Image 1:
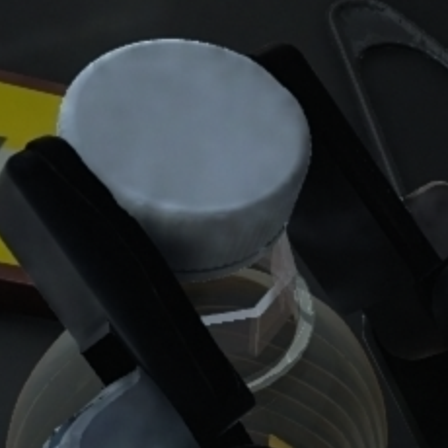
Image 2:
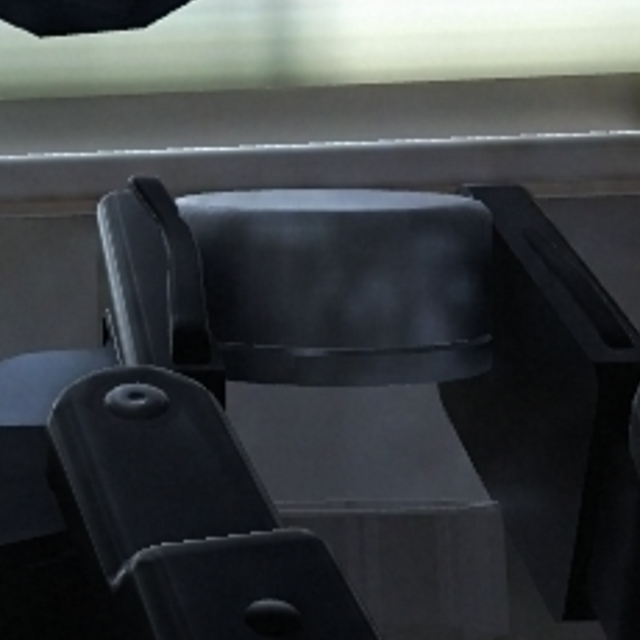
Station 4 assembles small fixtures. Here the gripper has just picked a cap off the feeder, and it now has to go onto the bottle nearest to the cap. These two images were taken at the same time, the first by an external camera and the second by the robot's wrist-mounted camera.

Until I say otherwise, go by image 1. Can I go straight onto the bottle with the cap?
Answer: No. Tilt the cap's back end 7° to the left and 8° further from the camera, pivoting on its bottom. Move the cap 0.40 cm to the right and 0.25 cm nearer to the camera. Then slide it straight on.
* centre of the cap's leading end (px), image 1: [180, 187]
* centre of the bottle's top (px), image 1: [212, 258]
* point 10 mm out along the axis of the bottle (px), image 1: [213, 212]
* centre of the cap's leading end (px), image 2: [325, 360]
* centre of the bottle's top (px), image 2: [360, 504]
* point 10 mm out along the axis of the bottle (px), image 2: [354, 384]
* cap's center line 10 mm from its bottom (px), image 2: [324, 246]
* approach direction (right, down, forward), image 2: [0.02, 0.99, -0.15]
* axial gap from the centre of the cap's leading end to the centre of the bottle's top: 1.21 cm
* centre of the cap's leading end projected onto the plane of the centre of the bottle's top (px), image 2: [331, 502]
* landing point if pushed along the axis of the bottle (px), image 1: [181, 245]

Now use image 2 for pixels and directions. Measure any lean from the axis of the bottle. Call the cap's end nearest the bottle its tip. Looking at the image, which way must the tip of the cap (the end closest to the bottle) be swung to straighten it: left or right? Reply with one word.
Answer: right

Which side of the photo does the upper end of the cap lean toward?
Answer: The right.
